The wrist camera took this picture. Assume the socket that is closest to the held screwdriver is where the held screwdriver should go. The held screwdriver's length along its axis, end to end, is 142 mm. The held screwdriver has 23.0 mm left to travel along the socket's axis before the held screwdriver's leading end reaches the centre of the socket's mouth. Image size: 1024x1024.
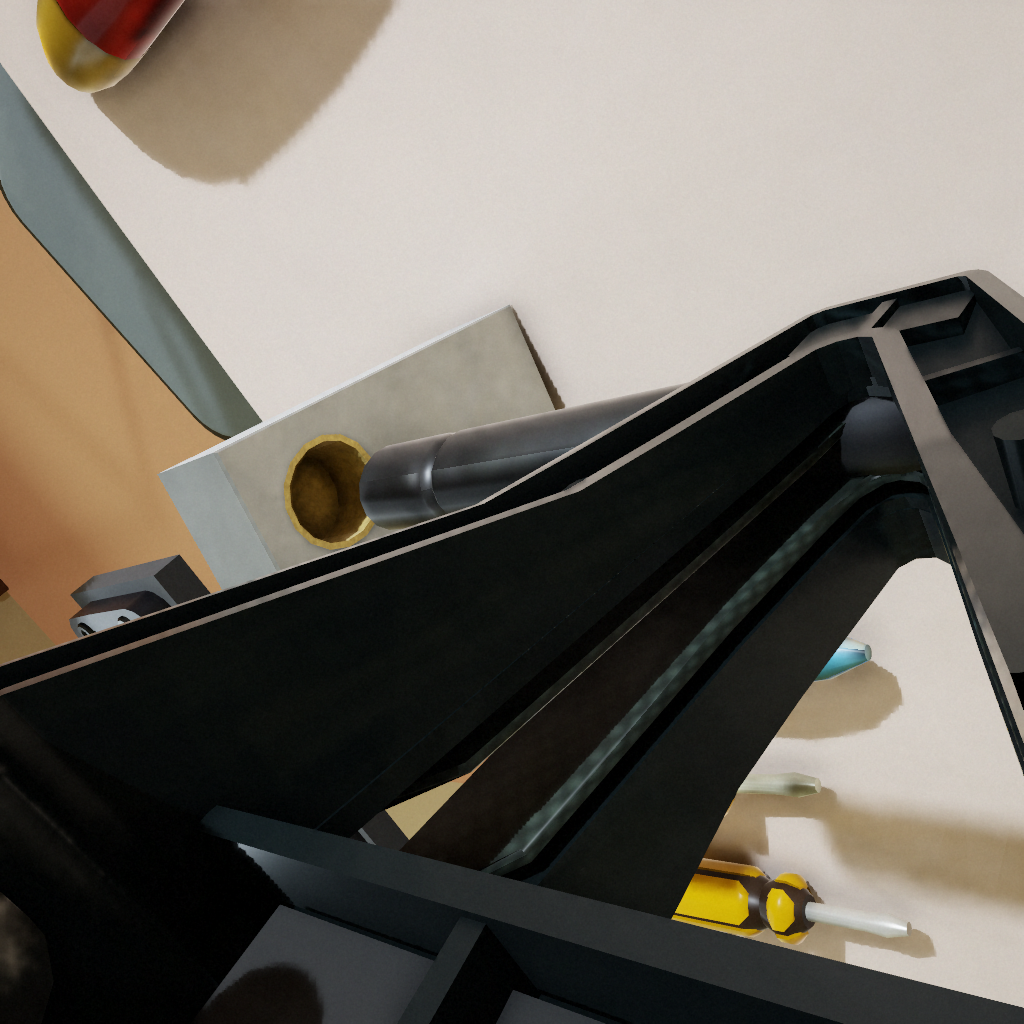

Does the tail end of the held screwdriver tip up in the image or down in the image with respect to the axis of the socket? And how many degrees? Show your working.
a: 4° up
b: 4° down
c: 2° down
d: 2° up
Leading end at [389, 488]
50 mm back along its center line: [758, 432]
If it were straight, that would be at [752, 395]
The difference has a component of 36.6 px down in the image
At about 11.82 px/mm, that's 36.6 / 11.82 = 3.1 mm
Its tail end leans asin(3.1 / 50) = 4° that way, so its leading end points up in the image
Final answer: b
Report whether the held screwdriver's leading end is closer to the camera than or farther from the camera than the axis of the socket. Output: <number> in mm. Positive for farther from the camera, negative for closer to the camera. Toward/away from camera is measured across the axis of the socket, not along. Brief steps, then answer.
Leading end at [389, 488], socket at [335, 491]
Gap along the axis ≈ 23.0 mm
Pushed straight in, it lands at [289, 514]
Its miss has a component of 50.1 px closer to the camera
Scale that way ≈ 5.83 px/mm
Offset = 50.1 / 5.83 = 8.6 mm
Final answer: -8.6
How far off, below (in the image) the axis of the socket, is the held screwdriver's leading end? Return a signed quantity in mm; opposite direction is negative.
1.4
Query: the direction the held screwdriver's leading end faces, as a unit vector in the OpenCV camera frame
[-0.72, 0.08, 0.69]
